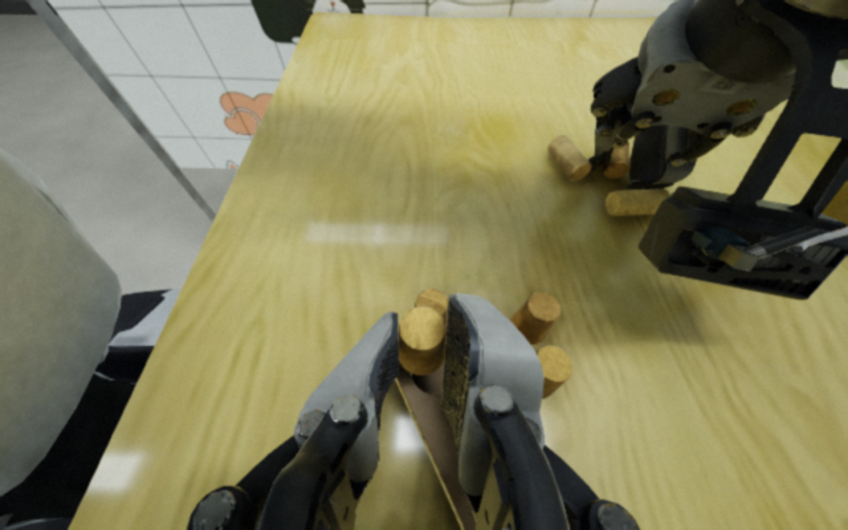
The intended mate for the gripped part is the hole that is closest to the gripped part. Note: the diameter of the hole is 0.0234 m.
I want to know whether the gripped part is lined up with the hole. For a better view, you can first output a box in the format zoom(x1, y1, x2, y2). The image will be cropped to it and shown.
zoom(360, 290, 510, 440)
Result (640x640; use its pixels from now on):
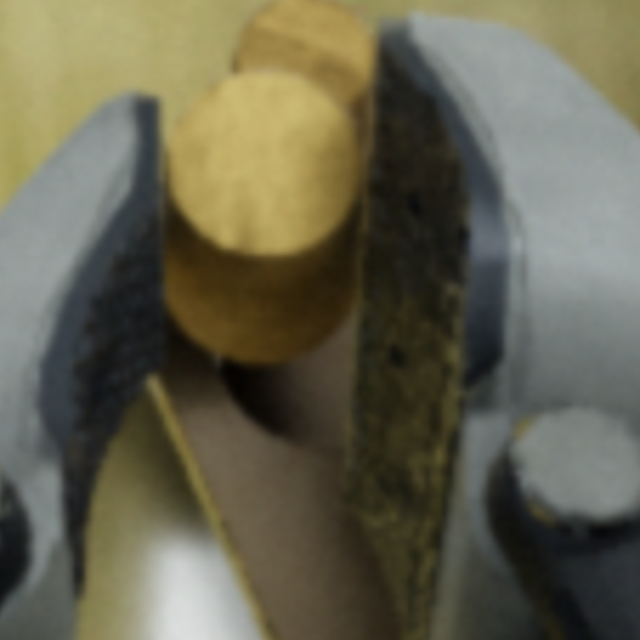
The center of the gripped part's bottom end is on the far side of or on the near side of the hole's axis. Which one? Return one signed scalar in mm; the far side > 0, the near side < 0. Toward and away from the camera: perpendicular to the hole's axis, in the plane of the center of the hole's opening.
+5
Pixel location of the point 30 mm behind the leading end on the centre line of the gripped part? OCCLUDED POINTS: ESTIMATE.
x=265, y=160
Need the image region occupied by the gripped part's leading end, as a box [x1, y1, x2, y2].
[156, 159, 364, 366]
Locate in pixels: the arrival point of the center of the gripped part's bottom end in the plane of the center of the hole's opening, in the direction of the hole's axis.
x=260, y=290
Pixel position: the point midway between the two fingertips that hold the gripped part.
x=265, y=116
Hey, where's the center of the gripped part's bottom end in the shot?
x=260, y=258
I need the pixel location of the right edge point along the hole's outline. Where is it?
x=421, y=346
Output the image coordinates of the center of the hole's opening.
x=317, y=337
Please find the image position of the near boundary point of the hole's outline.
x=310, y=447
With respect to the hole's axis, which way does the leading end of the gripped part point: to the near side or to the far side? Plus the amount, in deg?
Far side, 1°
